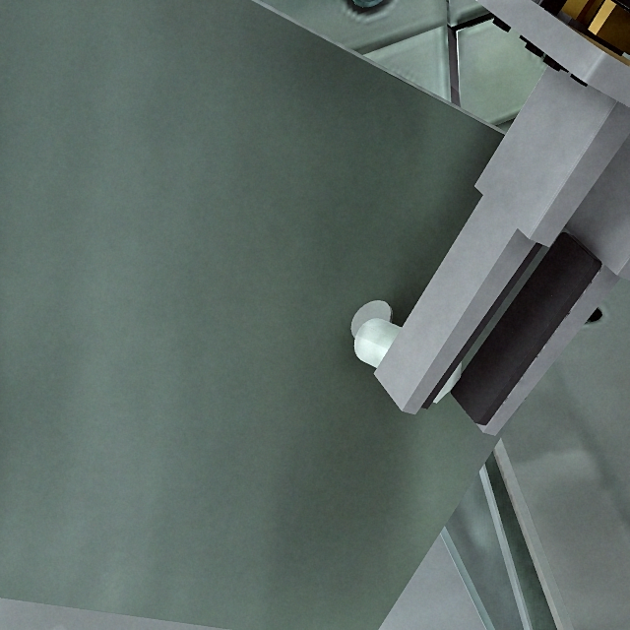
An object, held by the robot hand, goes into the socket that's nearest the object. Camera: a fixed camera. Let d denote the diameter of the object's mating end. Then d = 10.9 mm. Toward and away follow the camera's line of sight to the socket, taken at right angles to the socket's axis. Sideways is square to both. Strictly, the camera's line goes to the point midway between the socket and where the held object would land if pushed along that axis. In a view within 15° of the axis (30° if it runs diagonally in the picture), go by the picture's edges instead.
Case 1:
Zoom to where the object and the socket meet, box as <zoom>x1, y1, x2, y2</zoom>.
<zoom>300, 290, 410, 400</zoom>
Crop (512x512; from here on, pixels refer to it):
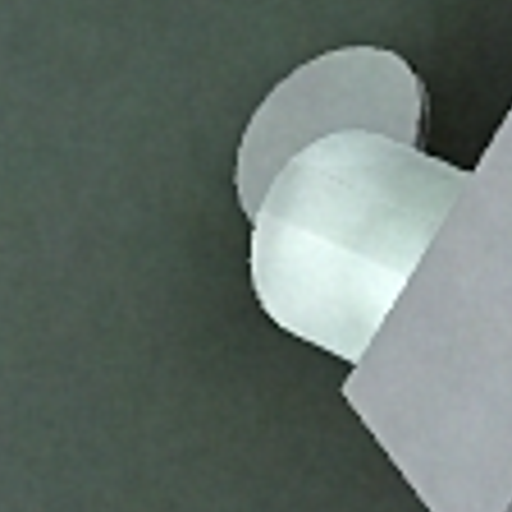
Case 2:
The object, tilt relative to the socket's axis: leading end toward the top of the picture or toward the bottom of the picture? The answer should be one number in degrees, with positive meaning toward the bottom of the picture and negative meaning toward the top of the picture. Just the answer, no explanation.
13
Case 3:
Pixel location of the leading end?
(330, 231)
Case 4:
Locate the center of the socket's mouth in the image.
(332, 145)
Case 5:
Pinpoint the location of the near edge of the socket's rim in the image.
(274, 86)
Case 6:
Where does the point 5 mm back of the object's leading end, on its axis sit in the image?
(389, 258)
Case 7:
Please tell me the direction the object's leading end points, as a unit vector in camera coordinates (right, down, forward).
[-0.56, -0.25, 0.79]
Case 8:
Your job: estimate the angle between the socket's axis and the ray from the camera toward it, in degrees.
43°
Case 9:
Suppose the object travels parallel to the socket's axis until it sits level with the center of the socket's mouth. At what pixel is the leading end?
(309, 210)
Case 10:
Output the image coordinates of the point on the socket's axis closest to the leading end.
(353, 165)
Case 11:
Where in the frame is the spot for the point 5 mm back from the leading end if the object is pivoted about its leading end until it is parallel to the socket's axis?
(378, 280)
